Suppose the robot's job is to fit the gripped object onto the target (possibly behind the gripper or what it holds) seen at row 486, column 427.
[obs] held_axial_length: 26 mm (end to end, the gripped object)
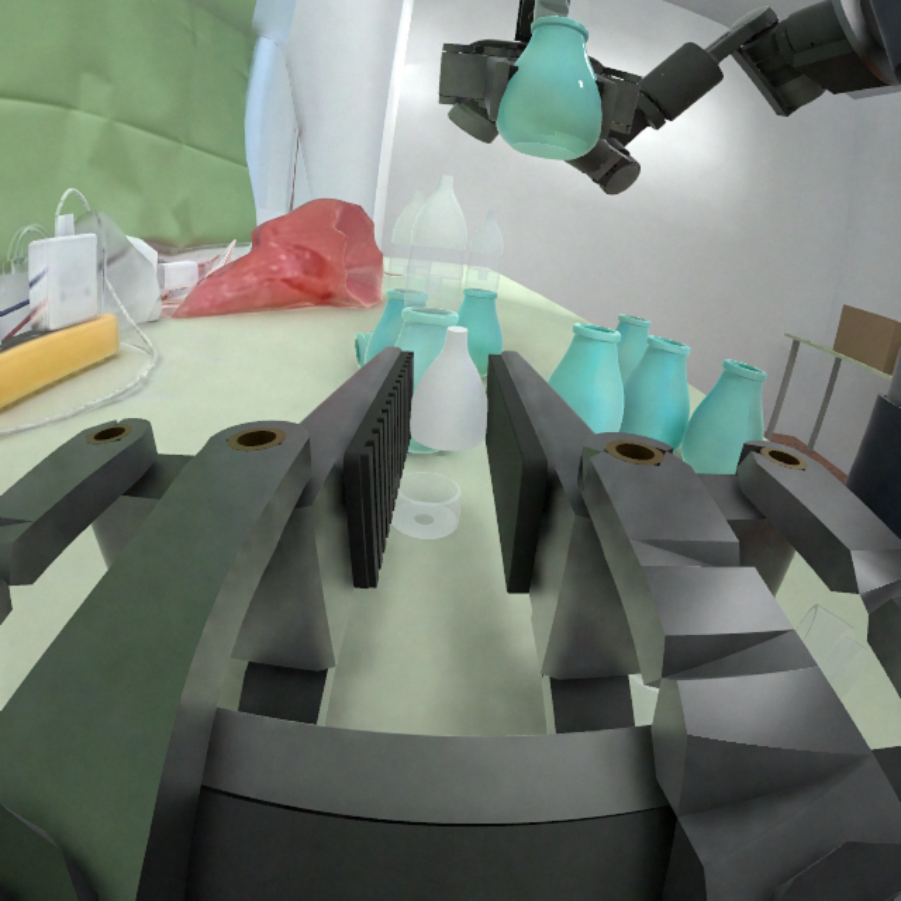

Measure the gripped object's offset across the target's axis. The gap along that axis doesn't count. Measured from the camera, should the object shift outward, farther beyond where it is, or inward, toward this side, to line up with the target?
Outward
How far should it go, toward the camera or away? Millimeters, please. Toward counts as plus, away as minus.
-8 mm
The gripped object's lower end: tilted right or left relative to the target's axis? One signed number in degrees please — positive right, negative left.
1
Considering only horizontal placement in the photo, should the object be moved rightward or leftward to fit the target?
It should be moved leftward.
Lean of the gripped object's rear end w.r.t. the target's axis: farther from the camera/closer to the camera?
Closer
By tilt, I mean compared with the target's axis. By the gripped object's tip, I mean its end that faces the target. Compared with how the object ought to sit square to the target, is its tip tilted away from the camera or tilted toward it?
Away from the camera
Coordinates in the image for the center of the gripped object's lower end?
(447, 430)
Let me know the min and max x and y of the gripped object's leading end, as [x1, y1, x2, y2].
[407, 411, 487, 451]
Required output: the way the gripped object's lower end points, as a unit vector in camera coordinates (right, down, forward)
[-0.09, 0.84, 0.53]
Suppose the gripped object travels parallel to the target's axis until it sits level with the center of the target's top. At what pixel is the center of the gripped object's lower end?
(438, 502)
